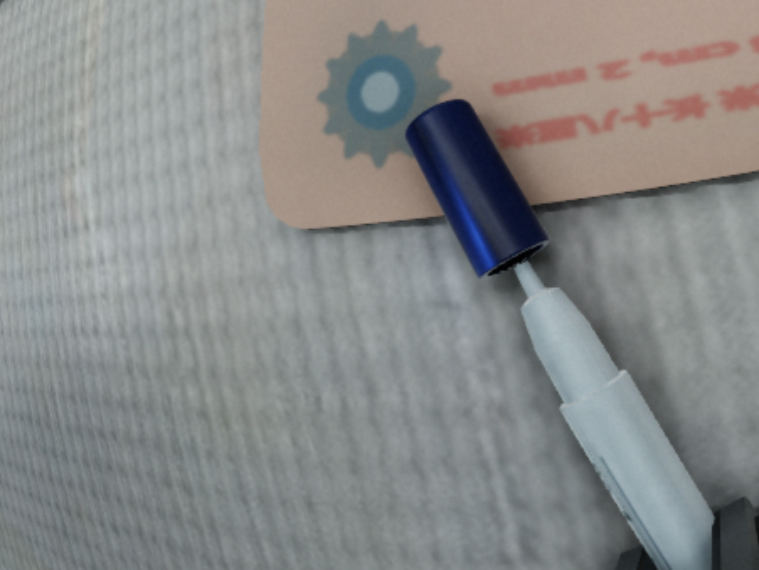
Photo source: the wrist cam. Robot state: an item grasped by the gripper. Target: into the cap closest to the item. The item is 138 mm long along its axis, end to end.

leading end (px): x=520, y=264
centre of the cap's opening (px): x=515, y=260
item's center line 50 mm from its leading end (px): x=655, y=494
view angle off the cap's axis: 83 degrees
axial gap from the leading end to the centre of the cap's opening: 0.9 mm
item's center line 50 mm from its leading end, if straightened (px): x=656, y=493
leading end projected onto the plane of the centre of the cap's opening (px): x=518, y=260
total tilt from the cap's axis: 1 degree
